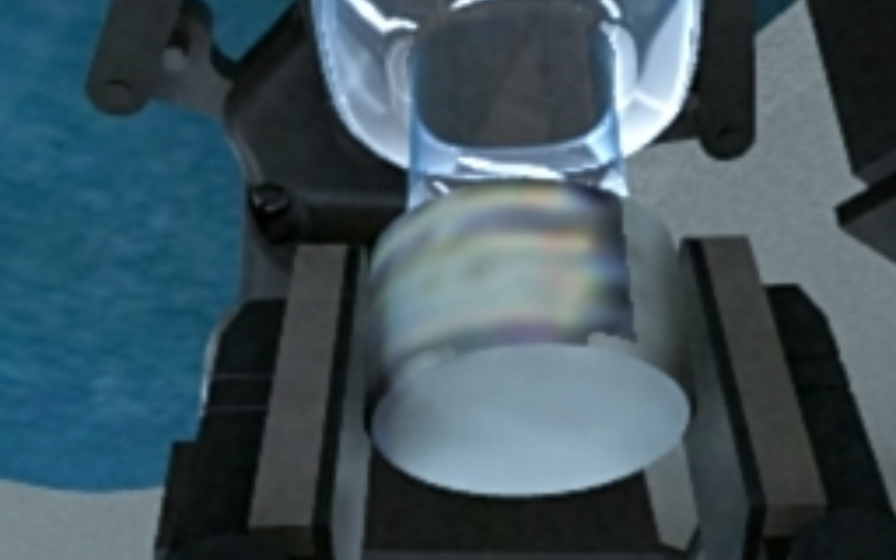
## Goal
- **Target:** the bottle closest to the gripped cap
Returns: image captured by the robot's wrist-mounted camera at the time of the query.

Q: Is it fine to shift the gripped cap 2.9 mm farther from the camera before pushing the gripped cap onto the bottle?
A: Yes. It's already straight, so go ahead.
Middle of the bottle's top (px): (519, 225)
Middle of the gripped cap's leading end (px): (524, 272)
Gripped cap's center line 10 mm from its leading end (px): (528, 354)
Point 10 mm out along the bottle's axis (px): (523, 300)
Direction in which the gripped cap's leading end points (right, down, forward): [-0.07, -0.75, 0.65]
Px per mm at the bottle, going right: 8.7
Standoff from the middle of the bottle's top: 8.3 mm
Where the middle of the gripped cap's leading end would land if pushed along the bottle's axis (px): (521, 210)
